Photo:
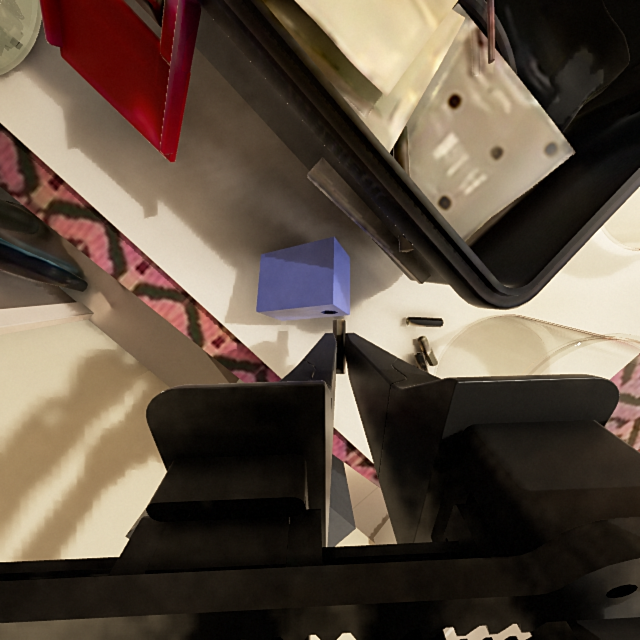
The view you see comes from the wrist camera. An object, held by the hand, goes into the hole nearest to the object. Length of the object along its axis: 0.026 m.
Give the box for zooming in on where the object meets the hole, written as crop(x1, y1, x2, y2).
crop(280, 300, 380, 400)
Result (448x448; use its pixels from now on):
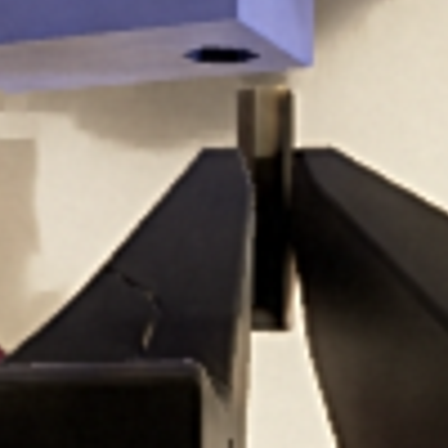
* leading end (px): [265, 88]
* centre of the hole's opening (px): [221, 55]
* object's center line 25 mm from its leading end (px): [265, 321]
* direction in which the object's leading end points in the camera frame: [0.02, -0.98, 0.18]
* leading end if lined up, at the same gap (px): [220, 79]
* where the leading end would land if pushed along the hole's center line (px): [265, 65]
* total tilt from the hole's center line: 2 degrees
